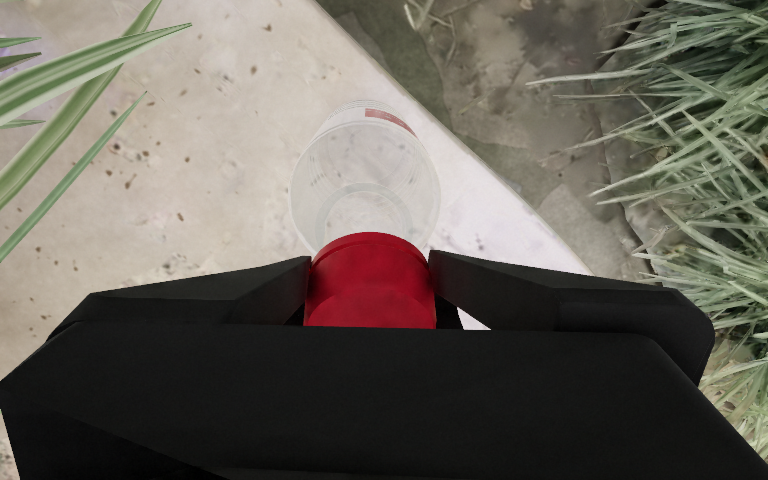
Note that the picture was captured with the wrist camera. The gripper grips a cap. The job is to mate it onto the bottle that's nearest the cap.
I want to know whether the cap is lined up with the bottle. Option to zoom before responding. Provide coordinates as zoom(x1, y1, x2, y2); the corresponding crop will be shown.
zoom(250, 180, 440, 370)
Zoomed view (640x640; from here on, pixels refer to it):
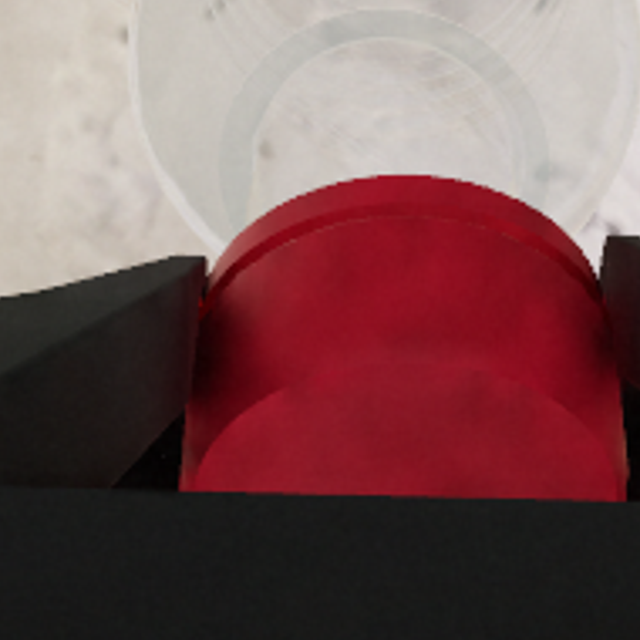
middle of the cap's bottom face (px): [403, 332]
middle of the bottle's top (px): [383, 227]
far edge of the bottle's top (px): [383, 355]
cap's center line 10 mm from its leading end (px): [404, 428]
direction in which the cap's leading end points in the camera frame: [-0.03, -0.64, 0.76]
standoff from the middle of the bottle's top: 0.0238 m
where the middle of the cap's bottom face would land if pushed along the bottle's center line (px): [402, 226]
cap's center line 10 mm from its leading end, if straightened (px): [403, 388]

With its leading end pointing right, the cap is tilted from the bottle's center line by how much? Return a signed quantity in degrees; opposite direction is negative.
-0.5

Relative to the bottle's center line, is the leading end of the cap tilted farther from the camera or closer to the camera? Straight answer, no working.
closer

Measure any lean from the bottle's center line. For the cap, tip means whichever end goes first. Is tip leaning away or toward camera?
toward

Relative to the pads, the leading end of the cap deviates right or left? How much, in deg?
0.2 degrees left

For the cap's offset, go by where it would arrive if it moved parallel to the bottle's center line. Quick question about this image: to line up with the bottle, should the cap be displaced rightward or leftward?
It should be displaced leftward.

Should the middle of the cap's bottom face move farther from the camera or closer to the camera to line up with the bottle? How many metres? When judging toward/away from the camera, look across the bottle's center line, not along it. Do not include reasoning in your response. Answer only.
0.0001 m farther

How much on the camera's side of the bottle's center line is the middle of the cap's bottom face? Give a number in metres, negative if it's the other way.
0.0001
